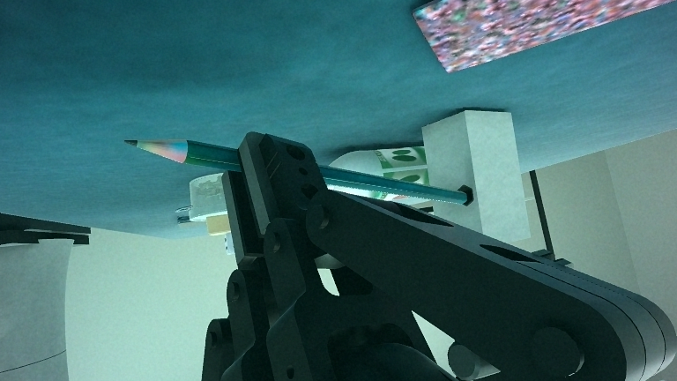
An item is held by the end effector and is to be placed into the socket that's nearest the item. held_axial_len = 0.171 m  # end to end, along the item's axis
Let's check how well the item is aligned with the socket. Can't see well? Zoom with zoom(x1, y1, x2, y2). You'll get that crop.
zoom(400, 160, 500, 260)
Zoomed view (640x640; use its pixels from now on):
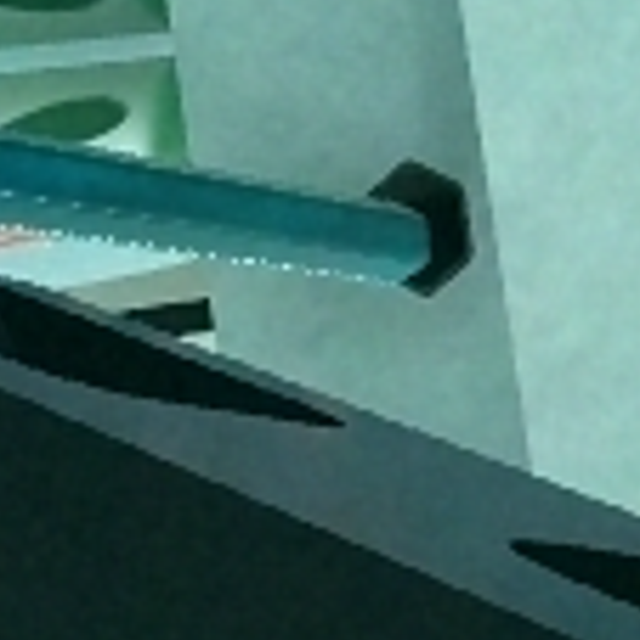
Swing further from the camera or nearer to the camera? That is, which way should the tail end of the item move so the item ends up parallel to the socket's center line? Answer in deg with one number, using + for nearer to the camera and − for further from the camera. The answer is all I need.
-12
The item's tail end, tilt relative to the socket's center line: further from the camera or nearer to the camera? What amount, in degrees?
12 deg nearer
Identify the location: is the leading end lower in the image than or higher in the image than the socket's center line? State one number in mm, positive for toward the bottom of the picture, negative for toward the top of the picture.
1.2
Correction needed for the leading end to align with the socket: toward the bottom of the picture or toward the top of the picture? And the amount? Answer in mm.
1.2 mm up
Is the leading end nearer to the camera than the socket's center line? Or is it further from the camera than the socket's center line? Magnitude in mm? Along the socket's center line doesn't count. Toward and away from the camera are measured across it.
2.3 mm nearer
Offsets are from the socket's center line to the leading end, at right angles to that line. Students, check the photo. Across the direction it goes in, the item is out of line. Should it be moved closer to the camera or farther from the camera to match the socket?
Farther
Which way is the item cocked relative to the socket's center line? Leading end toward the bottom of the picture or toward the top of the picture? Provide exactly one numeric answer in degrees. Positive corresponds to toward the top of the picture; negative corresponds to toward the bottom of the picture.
-9
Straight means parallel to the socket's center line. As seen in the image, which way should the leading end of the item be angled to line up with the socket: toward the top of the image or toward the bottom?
top
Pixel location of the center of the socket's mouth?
(416, 228)
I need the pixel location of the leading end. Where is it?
(396, 244)
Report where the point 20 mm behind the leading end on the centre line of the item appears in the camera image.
(269, 223)
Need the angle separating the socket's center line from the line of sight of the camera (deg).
41
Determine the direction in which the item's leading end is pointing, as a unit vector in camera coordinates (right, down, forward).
[0.74, 0.10, 0.66]
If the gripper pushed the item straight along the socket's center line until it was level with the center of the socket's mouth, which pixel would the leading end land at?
(438, 238)
